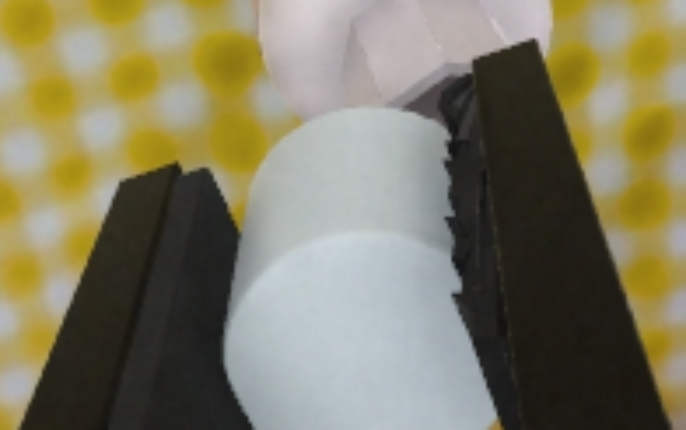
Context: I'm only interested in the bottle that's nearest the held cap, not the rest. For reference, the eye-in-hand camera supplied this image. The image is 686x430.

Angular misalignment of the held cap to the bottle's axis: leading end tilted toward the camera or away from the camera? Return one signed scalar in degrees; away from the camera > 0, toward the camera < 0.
7
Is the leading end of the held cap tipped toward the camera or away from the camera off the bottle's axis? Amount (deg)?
away, 7 degrees
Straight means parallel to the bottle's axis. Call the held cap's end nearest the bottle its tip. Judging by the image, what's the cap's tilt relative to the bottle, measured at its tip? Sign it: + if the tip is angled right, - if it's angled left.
8°
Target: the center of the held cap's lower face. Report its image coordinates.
[371, 220]
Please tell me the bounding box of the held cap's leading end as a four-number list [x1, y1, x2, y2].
[245, 104, 498, 327]
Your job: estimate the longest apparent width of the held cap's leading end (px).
253 px
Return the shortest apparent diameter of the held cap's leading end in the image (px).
221 px
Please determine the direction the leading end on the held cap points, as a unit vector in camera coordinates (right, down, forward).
[0.03, -0.47, 0.88]
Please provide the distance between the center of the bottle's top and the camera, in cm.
15.8 cm
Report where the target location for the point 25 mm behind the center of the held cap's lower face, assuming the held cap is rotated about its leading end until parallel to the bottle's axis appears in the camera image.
[418, 371]
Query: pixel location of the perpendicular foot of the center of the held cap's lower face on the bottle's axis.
[484, 191]
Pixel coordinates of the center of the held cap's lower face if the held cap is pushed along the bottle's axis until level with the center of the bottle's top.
[356, 172]
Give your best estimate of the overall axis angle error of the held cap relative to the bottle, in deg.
10 degrees
